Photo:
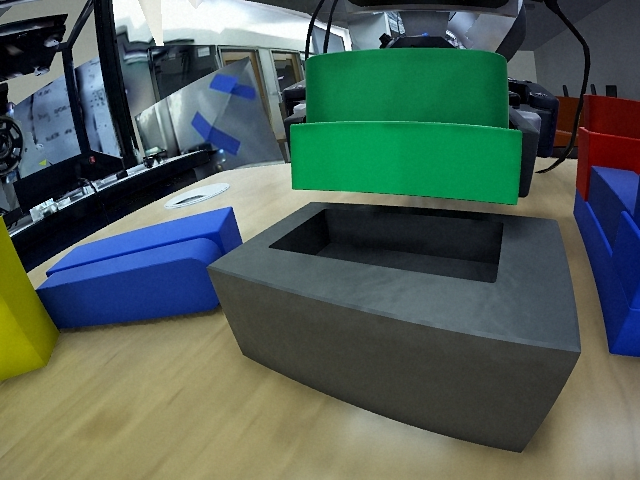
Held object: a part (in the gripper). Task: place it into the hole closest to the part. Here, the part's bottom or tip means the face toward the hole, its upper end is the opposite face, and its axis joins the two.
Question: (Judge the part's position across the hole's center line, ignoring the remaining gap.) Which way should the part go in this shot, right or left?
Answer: It should go left.

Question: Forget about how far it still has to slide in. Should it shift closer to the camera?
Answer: Yes

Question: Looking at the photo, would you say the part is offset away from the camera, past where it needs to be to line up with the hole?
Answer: Yes

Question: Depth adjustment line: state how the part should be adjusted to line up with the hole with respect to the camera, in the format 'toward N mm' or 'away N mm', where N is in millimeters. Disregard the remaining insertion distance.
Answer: toward 12.3 mm

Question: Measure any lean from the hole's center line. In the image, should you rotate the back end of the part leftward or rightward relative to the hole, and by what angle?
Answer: Leftward, 7°

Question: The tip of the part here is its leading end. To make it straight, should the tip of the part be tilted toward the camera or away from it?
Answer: The tip should be tilted 9° away from the camera.
